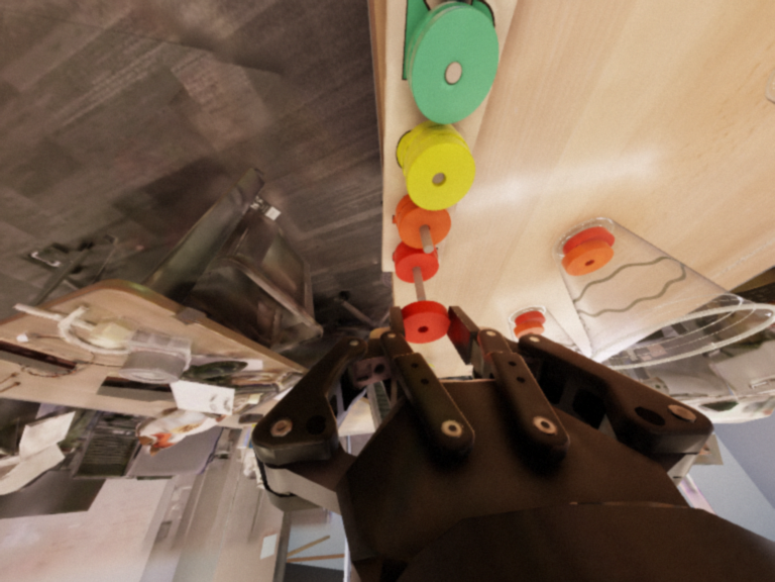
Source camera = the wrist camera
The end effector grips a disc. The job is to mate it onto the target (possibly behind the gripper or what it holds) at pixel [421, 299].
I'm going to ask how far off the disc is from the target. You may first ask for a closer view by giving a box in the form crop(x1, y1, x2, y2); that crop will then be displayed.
crop(390, 260, 500, 370)
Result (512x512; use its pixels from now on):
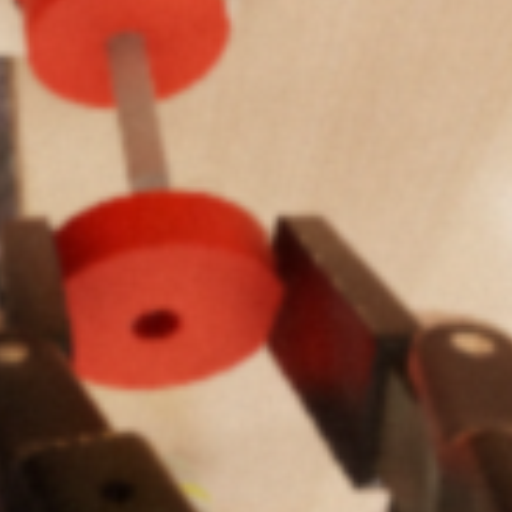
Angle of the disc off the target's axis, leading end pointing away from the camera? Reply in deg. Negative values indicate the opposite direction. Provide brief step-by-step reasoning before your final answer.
If it were straight, the disc would be seen about 60° from end-on
It's seen about 53° from end-on
Its rear end leans 60 - 53 = 7° closer to the camera, so its leading end points farther from the camera
=> 7
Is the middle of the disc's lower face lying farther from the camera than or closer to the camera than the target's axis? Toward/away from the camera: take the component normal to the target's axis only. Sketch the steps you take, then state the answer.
Leading end at (149, 268), target at (150, 187)
Gap along the axis ≈ 16.4 mm
Pushed straight on, it lands at (134, 181)
Its miss has a component of 7.9 px closer to the camera
Scale that way ≈ 3.5 px/mm
Offset = 7.9 / 3.5 = 2.3 mm
=> Closer
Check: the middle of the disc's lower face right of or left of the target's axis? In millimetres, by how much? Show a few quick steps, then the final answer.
Leading end at (149, 268), target at (150, 187)
Gap along the axis ≈ 16.4 mm
Pushed straight on, it lands at (134, 181)
Its miss has a component of 14.3 px left
Scale that way ≈ 6.21 px/mm
Offset = 14.3 / 6.21 = 2.3 mm
=> Left, 2.3 mm
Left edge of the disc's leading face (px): (31, 289)
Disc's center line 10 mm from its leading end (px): (160, 322)
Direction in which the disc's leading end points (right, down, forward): [-0.05, -0.72, 0.70]
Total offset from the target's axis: 3.2 mm
